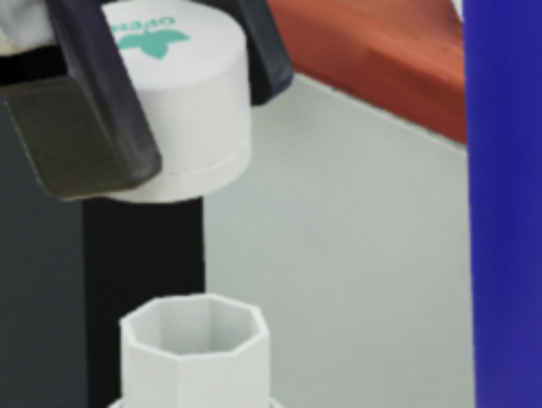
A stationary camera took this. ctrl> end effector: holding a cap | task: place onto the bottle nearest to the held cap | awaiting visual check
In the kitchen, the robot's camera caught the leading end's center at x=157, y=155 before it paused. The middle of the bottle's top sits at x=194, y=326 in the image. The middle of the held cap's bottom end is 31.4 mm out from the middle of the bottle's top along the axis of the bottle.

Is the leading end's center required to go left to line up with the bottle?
No

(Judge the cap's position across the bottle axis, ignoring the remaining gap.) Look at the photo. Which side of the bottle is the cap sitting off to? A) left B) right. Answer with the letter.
A

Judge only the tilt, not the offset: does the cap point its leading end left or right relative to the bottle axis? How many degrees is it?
Right, 1°

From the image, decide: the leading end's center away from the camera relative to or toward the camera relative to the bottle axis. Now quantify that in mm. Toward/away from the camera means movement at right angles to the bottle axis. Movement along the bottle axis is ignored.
Toward, 2.3 mm

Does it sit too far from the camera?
No.

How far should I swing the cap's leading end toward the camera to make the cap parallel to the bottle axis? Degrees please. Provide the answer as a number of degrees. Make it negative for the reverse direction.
+7
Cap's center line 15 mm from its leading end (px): x=153, y=71
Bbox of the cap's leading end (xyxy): [63, 109, 251, 204]
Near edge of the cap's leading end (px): x=157, y=204
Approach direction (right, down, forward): [0.02, 0.89, 0.46]
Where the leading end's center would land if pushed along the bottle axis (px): x=160, y=332
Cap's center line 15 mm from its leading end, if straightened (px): x=155, y=66
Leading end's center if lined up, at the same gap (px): x=192, y=149
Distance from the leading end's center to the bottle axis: 6.0 mm
